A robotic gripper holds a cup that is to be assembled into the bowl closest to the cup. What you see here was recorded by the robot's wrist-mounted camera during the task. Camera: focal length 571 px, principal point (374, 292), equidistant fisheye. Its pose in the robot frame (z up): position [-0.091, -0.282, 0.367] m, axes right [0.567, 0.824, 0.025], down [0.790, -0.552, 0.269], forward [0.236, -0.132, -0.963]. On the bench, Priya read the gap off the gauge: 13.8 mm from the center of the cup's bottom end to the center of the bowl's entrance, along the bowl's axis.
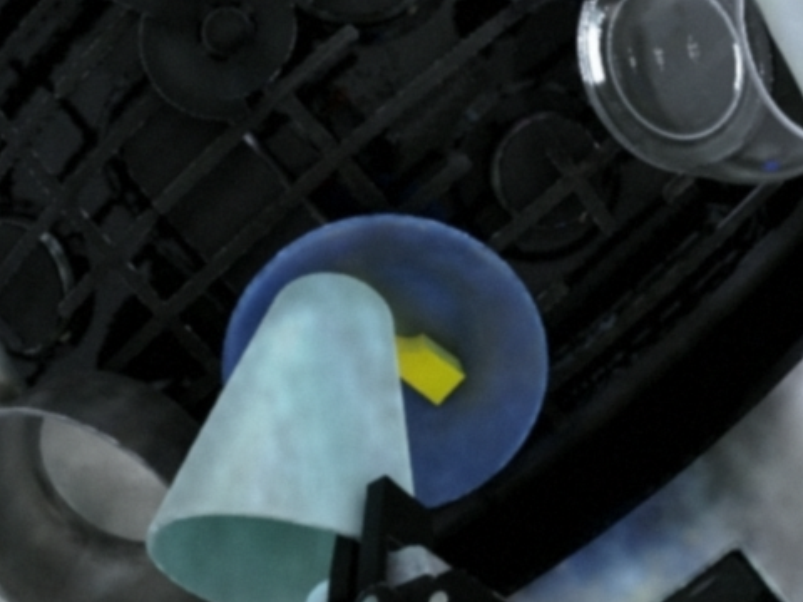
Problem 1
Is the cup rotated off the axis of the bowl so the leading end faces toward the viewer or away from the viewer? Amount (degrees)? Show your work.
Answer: Leading end at (332, 319)
50 mm back along its center line: (316, 401)
If it were straight, that would be at (326, 360)
The difference has a component of 44.7 px away from the viewer
At about 2.35 px/mm, that's 44.7 / 2.35 = 19.0 mm
Its tail end leans asin(19.0 / 50) = 22° that way, so its leading end points toward the viewer
So: Toward, 22°
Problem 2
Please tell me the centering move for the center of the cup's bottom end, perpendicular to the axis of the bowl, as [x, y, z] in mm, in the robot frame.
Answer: [46.5, -1.0, 0.0]
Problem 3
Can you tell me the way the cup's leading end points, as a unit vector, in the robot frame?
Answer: [-0.26, 0.30, -0.92]
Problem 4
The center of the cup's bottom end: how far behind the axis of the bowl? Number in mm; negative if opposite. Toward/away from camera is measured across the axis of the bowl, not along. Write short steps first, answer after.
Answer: Leading end at (332, 319), bowl at (386, 383)
Gap along the axis ≈ 13.8 mm
Pushed straight in, it lands at (333, 310)
Its miss has a component of 73.4 px toward the viewer
Scale that way ≈ 1.89 px/mm
Offset = 73.4 / 1.89 = 38.8 mm
So: -38.8
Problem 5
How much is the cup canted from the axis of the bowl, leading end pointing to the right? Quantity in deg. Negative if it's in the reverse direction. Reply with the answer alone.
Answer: 6
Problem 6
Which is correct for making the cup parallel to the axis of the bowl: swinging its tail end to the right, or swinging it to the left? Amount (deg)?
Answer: Right, 6°
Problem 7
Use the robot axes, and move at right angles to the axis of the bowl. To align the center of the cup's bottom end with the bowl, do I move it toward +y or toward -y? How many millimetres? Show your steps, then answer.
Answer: Move to the right ≈ 25.7 mm, along [0.57, 0.82, 0.00]
Move away from the viewer ≈ 38.8 mm, along [0.82, -0.57, 0.00]
y: 25.7 × 0.82 + 38.8 × -0.57 = -1.0 mm
So: -y, 1.0 mm
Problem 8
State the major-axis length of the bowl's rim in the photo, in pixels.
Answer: 317 px
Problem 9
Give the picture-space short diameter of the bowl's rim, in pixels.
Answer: 288 px
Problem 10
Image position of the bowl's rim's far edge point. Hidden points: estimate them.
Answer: (384, 512)
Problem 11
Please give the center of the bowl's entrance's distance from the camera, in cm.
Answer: 28.9 cm
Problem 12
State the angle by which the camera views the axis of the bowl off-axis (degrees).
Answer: 25°
